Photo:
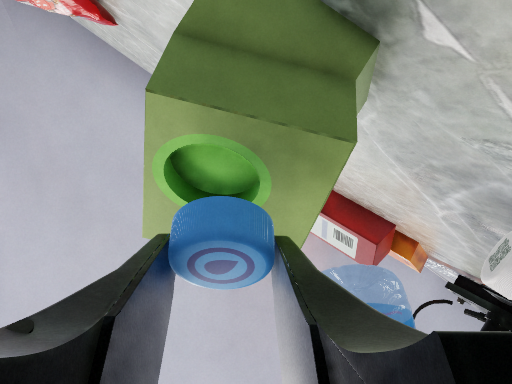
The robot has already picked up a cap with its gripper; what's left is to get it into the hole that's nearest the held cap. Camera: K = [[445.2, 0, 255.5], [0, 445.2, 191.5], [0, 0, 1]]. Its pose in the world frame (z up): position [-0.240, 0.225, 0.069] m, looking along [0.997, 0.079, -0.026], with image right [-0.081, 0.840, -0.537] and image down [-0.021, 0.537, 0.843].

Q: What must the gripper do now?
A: Tilt the cap's back end 7° left, pivoting on its leading end. Shift the cap 7.7 mm left and 0.8 mm to the near side. Then guide it straight in.
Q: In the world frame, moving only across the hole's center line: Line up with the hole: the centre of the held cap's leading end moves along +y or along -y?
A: -y
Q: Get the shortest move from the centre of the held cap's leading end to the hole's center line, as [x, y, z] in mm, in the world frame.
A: [-0.6, -7.4, 2.0]
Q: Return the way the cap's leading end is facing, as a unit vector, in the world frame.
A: [0.67, -0.36, -0.65]
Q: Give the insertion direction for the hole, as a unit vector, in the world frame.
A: [0.66, -0.24, -0.71]
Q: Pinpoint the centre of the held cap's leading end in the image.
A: (223, 229)
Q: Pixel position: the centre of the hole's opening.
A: (211, 180)
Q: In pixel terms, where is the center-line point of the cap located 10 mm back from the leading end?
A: (221, 255)
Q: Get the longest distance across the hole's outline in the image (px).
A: 98 px
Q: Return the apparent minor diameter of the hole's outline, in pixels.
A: 65 px
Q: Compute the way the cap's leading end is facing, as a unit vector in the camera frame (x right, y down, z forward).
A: [0.00, -0.75, 0.66]
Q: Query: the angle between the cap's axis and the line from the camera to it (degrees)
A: 54°
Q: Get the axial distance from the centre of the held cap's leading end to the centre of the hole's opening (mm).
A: 18.7 mm
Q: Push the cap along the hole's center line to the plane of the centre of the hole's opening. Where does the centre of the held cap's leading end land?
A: (232, 186)
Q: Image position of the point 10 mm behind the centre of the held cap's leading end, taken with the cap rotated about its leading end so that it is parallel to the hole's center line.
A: (217, 254)
